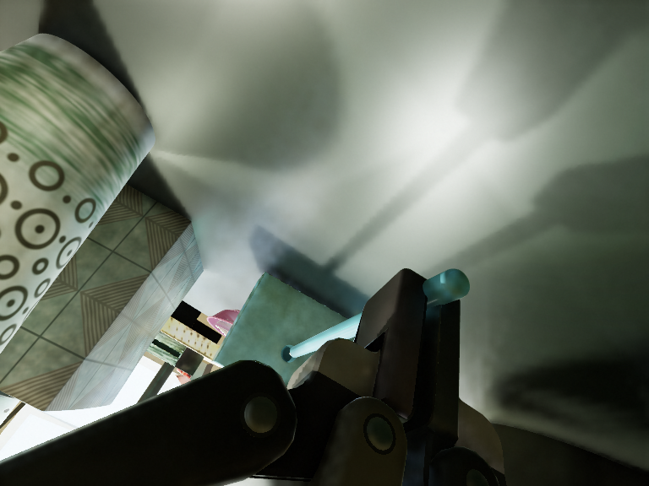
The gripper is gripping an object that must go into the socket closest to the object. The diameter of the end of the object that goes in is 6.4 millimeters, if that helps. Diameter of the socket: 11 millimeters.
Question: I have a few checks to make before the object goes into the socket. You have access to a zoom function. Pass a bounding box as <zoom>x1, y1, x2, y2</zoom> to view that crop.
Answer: <zoom>240, 300, 340, 400</zoom>
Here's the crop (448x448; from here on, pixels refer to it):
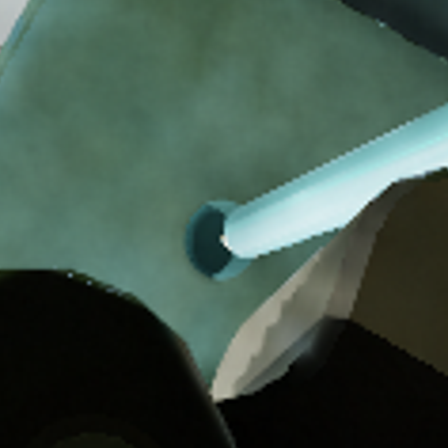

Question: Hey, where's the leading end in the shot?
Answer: (226,240)

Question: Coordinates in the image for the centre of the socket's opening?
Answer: (221,239)

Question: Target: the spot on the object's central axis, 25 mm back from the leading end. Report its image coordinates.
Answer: (266,223)

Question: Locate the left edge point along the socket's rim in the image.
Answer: (184,238)

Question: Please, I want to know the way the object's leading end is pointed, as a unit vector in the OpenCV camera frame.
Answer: [-0.30, 0.37, 0.88]

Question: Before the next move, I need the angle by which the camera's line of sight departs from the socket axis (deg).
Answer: 15

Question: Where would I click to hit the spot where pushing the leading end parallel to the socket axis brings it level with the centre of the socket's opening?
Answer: (224,241)

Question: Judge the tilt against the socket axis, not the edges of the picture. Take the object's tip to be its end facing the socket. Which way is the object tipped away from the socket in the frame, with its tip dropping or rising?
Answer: dropping

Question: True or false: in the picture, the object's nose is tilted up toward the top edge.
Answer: False

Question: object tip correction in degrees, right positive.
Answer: -3

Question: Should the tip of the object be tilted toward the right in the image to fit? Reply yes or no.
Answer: no
